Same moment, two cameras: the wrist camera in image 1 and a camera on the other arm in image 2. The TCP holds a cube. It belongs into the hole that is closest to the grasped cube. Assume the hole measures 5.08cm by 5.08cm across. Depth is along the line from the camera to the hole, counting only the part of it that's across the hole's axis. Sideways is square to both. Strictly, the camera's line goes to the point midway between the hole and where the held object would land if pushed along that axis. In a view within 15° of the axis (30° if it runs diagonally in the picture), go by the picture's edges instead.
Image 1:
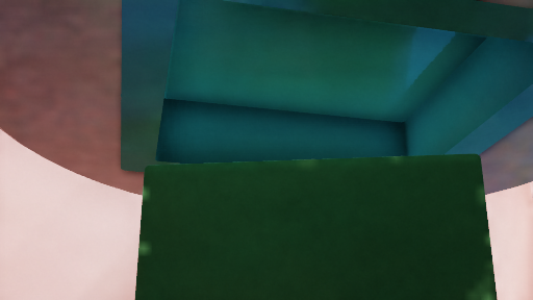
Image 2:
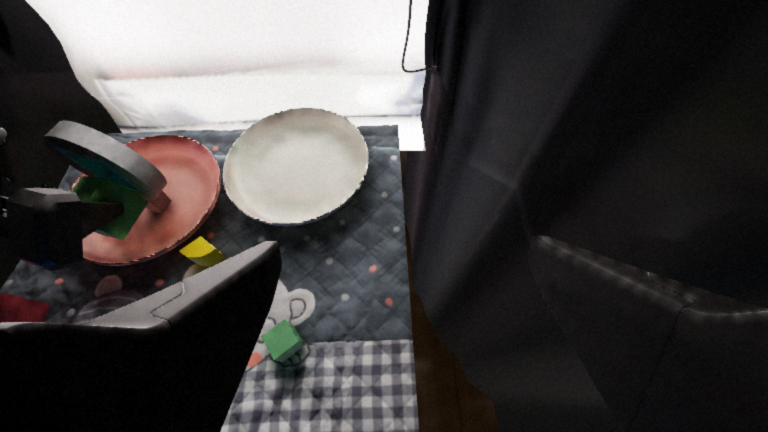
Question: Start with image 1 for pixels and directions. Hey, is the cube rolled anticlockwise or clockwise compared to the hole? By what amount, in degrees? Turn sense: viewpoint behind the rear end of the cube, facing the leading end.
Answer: 19.5° anticlockwise
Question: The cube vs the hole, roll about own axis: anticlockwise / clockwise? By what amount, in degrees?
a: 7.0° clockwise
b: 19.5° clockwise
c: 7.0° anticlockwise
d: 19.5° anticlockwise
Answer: d
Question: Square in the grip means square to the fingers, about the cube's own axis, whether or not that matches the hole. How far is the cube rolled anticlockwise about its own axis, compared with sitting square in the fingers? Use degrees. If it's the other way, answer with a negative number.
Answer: +9.9
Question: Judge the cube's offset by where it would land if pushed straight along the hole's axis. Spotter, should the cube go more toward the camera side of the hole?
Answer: Yes
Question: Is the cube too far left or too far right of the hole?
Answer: left
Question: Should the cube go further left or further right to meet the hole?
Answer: right
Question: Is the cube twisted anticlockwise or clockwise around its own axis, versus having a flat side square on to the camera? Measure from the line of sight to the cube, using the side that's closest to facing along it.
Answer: Anticlockwise
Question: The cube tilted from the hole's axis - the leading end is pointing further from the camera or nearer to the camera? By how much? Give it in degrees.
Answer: 3.7° nearer
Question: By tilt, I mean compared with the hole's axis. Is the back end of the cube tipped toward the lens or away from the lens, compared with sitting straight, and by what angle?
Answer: Away from the lens, 3.7°
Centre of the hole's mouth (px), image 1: (327, 115)
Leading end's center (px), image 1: (315, 200)
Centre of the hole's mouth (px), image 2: (103, 172)
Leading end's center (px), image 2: (116, 189)
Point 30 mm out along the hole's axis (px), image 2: (83, 194)
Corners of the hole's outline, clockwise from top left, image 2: (64, 152), (104, 163), (138, 190), (102, 180)
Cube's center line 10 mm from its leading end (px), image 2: (111, 196)
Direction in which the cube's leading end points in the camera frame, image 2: [0.29, -0.87, 0.39]
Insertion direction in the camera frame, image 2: [0.30, -0.84, 0.45]
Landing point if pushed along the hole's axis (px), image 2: (120, 184)
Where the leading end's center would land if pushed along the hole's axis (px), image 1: (314, 165)
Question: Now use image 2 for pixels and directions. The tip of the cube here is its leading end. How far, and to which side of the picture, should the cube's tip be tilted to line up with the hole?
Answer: 3.3° to the right
